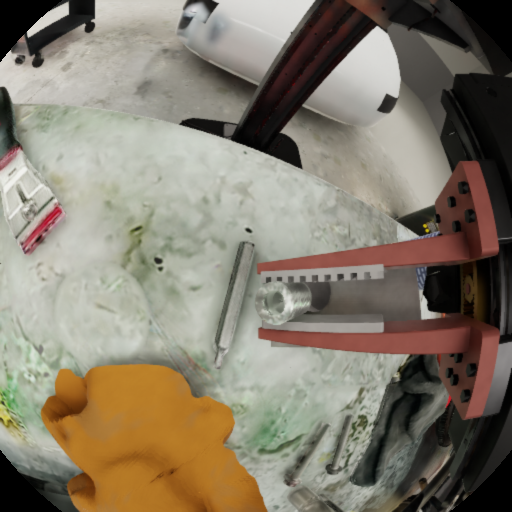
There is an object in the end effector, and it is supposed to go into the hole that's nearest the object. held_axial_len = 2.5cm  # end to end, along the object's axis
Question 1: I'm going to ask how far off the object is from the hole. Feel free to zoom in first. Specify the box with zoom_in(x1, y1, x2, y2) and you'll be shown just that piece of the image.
zoom_in(230, 230, 370, 370)
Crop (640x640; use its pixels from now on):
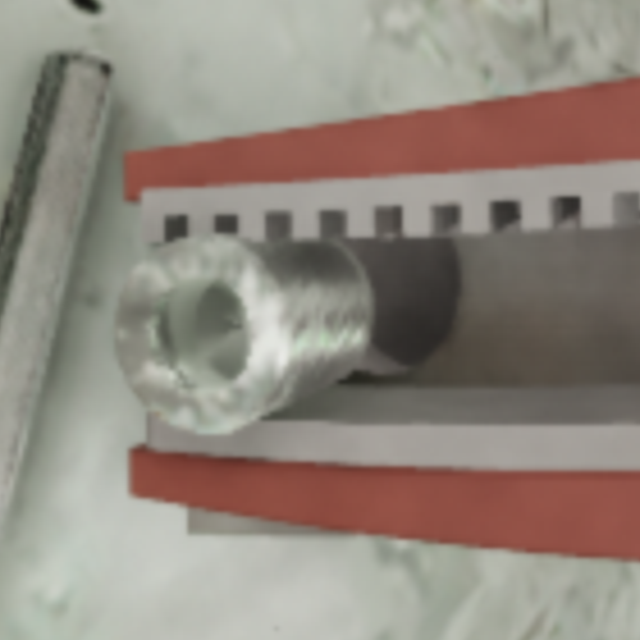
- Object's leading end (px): (308, 310)
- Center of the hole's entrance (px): (382, 282)
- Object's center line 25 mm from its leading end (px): (200, 335)
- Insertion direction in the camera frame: [0.57, 0.19, 0.80]
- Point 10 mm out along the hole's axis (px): (344, 277)
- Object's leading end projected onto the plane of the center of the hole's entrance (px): (357, 313)
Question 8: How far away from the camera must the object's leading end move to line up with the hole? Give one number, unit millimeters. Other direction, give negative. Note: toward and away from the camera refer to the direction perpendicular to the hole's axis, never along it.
-2
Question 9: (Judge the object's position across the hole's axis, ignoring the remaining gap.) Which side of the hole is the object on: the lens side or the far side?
the far side
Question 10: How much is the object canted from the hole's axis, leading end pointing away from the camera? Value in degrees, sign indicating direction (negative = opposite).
+8
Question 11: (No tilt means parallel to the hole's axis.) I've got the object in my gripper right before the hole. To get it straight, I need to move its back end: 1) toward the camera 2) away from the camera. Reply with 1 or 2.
2
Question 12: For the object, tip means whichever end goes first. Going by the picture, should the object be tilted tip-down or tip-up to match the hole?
tip-down
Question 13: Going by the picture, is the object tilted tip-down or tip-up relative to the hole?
tip-up
